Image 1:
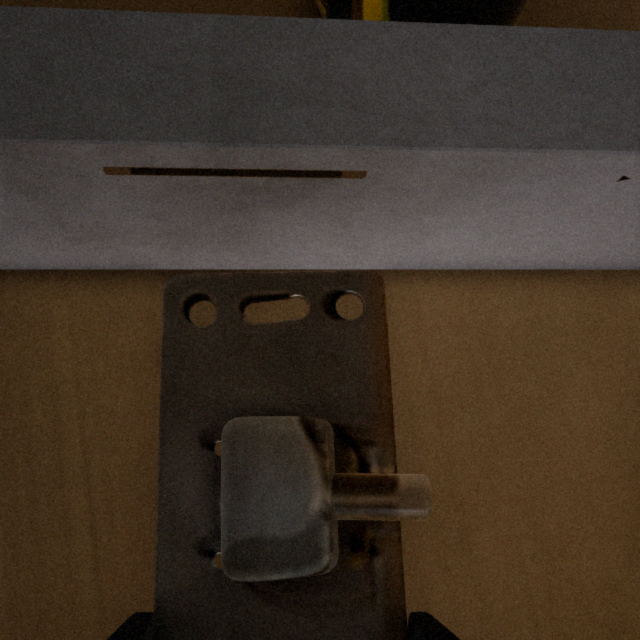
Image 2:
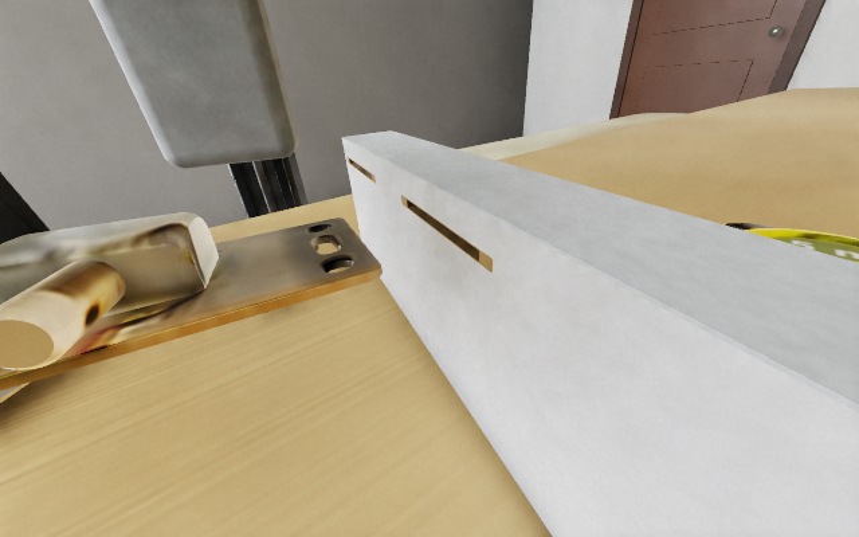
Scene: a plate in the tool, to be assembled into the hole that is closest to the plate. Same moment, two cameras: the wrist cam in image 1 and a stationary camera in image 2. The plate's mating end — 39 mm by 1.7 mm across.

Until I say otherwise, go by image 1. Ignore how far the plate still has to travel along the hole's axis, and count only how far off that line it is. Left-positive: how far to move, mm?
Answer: 6.2 mm

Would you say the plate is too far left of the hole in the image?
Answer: No

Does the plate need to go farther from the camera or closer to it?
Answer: Farther from the camera, by 3.9 mm.

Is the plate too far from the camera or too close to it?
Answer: Too close to the camera, by 3.9 mm.

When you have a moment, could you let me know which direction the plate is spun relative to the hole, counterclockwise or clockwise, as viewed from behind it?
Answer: Counterclockwise
